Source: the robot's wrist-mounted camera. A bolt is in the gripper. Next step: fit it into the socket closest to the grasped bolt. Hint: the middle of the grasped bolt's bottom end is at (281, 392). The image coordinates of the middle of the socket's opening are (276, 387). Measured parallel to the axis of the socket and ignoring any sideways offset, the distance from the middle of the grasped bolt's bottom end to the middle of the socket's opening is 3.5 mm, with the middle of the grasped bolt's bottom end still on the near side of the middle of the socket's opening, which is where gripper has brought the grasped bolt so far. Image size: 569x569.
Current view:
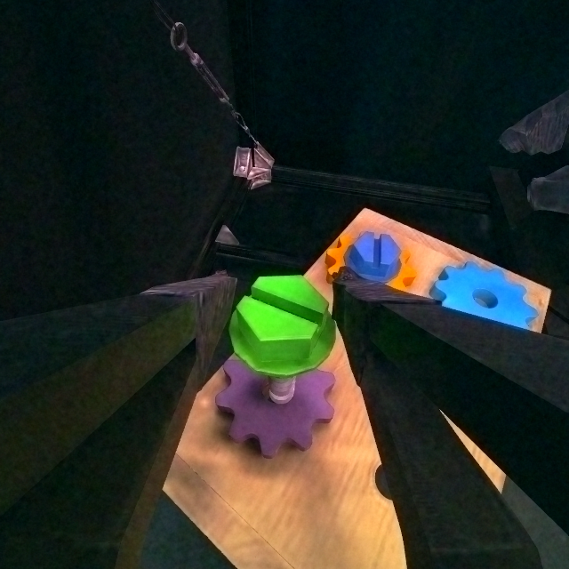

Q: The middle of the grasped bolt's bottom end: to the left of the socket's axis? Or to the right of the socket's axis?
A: Right
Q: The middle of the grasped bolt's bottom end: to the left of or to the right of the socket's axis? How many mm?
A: 2 mm right
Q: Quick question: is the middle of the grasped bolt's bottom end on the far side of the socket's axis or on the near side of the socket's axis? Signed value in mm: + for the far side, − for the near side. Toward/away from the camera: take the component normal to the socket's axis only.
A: -3
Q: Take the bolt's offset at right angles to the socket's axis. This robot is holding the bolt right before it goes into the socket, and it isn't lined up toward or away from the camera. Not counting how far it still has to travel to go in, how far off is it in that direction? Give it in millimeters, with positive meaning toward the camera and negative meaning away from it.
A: +3 mm
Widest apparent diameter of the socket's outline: 30 px
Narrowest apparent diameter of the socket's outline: 29 px
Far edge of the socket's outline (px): (276, 373)
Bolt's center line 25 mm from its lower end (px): (281, 363)
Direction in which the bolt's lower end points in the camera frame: [-0.01, 0.68, 0.74]
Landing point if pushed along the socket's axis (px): (281, 394)
